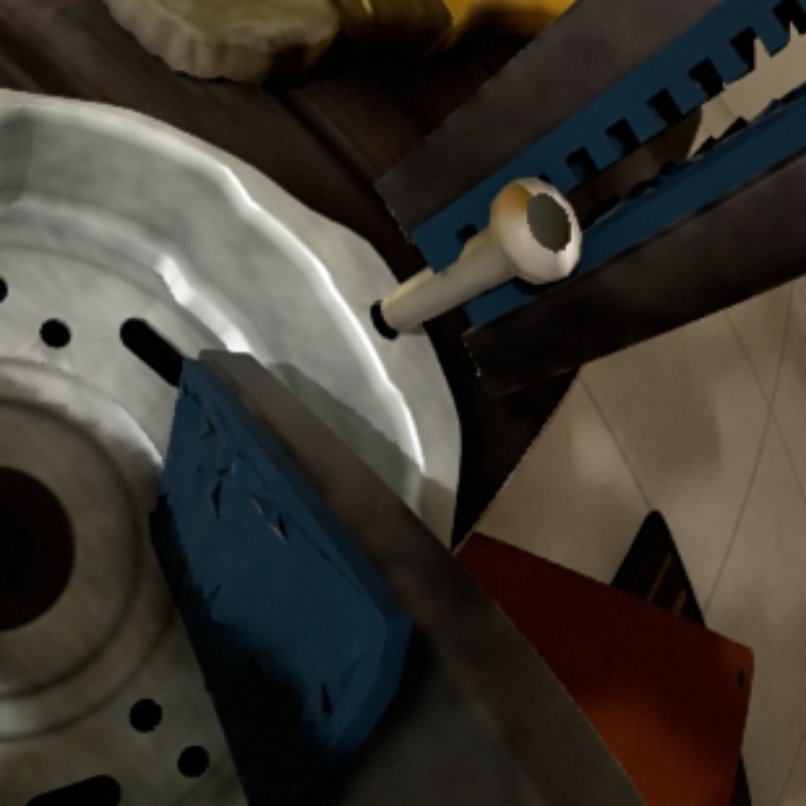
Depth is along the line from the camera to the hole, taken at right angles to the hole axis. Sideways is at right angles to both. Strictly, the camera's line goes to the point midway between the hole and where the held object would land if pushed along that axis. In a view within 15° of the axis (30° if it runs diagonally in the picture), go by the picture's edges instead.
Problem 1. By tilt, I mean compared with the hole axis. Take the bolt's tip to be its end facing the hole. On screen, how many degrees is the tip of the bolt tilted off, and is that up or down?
2.4°, up
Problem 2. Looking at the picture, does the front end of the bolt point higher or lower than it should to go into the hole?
higher
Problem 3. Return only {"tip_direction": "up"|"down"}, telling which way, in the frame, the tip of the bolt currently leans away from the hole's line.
{"tip_direction": "up"}
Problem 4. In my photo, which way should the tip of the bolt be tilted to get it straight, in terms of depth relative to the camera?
Toward the camera
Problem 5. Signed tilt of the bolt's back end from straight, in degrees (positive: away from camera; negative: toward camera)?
-17.8°
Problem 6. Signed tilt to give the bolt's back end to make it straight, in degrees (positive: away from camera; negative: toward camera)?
+17.8°
